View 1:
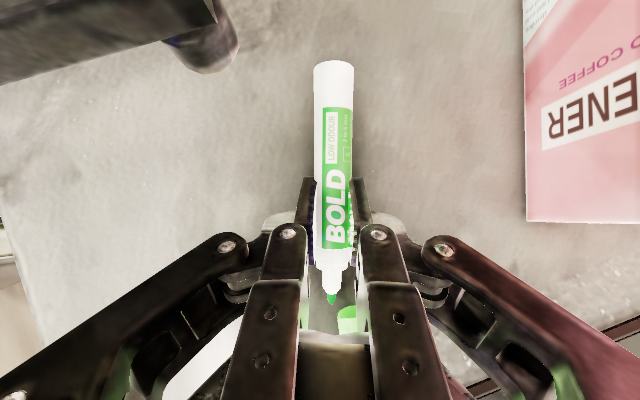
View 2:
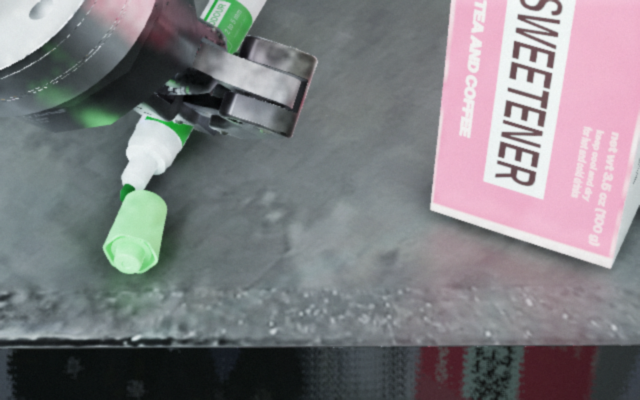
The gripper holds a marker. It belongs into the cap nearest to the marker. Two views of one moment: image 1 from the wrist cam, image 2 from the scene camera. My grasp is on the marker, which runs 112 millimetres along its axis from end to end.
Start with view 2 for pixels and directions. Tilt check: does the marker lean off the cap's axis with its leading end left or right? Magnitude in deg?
10 degrees left
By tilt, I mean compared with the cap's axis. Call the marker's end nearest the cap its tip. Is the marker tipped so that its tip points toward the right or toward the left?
Its tip points toward the left.
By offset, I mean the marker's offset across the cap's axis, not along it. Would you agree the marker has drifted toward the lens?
No
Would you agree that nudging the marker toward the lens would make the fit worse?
No
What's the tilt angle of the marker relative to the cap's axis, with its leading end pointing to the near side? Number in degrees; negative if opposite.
-11
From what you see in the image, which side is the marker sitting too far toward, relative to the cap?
The left
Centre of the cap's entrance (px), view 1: [352, 311]
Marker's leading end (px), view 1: [331, 303]
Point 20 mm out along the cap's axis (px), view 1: [343, 270]
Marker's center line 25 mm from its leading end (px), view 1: [331, 254]
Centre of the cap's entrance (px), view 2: [145, 205]
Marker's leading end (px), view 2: [122, 200]
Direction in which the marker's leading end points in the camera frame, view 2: [-0.38, 0.74, -0.56]
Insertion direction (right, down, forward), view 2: [-0.16, 0.70, -0.70]
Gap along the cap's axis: 4.2 mm
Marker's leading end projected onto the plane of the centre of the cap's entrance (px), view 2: [119, 209]
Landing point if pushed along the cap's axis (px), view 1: [333, 312]
